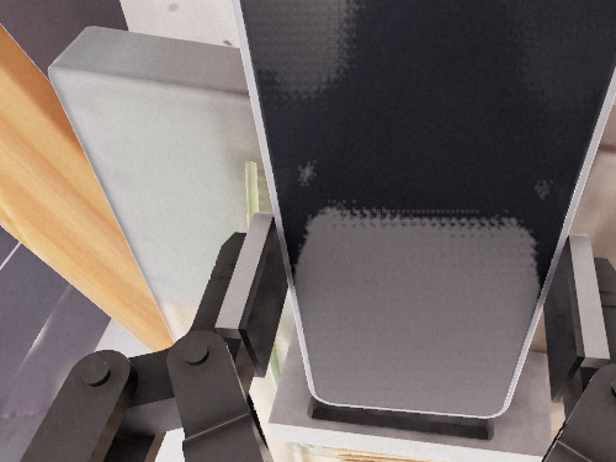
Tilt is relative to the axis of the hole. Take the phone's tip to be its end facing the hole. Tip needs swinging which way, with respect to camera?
Away from the camera.
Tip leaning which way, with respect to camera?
Toward the camera.
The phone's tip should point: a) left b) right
a
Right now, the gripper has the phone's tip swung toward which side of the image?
Right
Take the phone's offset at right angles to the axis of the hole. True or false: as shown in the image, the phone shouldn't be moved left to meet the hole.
False
